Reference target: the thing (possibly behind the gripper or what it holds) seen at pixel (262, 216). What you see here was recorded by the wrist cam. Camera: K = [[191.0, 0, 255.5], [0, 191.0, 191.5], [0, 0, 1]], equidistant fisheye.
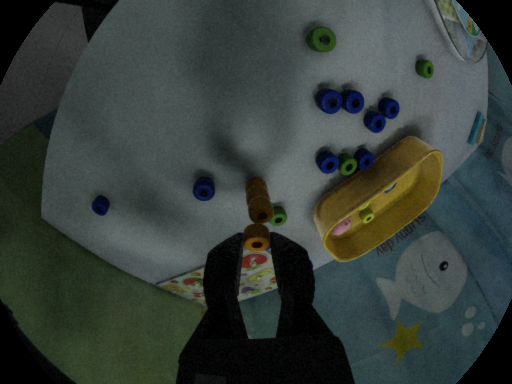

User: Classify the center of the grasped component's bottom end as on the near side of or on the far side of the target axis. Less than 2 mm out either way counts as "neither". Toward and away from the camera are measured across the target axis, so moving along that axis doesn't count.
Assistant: far side
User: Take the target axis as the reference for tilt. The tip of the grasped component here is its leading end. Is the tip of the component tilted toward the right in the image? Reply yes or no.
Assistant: yes
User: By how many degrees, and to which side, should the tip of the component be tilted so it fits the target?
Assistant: 7° to the left
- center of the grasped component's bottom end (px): [256, 230]
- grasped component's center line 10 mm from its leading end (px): [256, 237]
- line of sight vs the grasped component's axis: 51 degrees
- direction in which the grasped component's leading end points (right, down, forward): [-0.03, -0.63, 0.77]
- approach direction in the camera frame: [-0.15, -0.63, 0.76]
